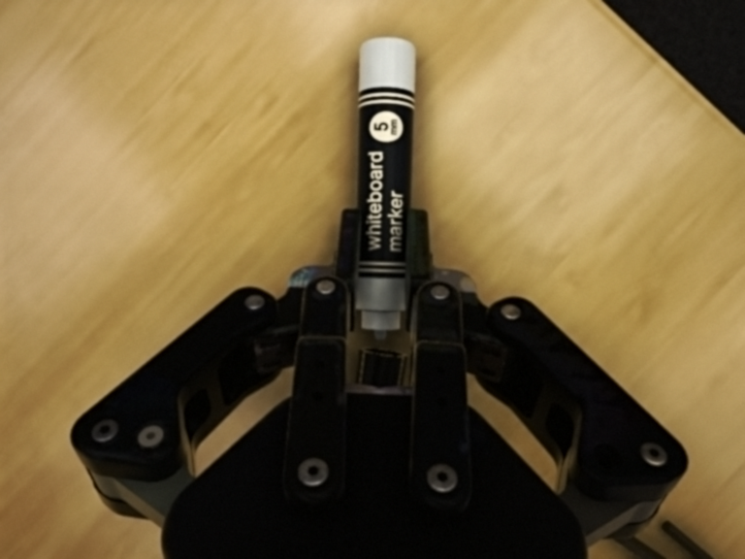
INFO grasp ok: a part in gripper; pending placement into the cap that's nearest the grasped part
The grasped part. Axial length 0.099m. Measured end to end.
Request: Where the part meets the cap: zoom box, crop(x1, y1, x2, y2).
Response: crop(300, 210, 520, 430)
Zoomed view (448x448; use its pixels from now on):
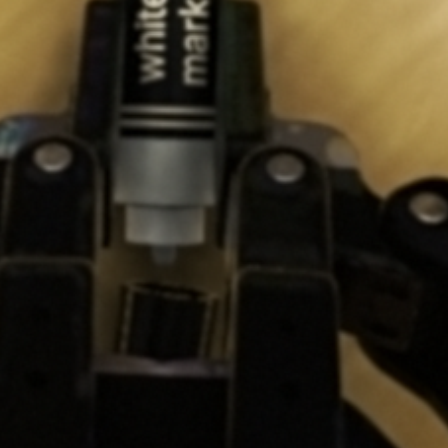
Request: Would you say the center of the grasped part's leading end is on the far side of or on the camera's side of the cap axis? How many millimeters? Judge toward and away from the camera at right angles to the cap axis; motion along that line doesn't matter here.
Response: Can't tell exactly from this view: probably between 3 mm to the camera's side and 9 mm to the far side. A closer look or another angle would help.
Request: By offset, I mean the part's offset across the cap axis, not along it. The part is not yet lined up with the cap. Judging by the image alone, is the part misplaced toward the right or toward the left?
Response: Toward the left
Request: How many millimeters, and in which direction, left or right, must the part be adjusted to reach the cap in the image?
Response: 2 mm, right
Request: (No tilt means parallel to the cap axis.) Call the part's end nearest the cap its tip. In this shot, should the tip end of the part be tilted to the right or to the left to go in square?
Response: It should be tilted to the left.
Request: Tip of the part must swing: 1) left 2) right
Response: 1
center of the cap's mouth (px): (170, 289)
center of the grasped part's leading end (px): (163, 266)
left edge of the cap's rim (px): (129, 283)
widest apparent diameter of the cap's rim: 81 px
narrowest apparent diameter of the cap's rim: 10 px
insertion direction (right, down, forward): [-0.14, 0.99, 0.01]
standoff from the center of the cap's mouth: 3 mm
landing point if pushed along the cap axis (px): (160, 286)
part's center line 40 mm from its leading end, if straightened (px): (197, 28)
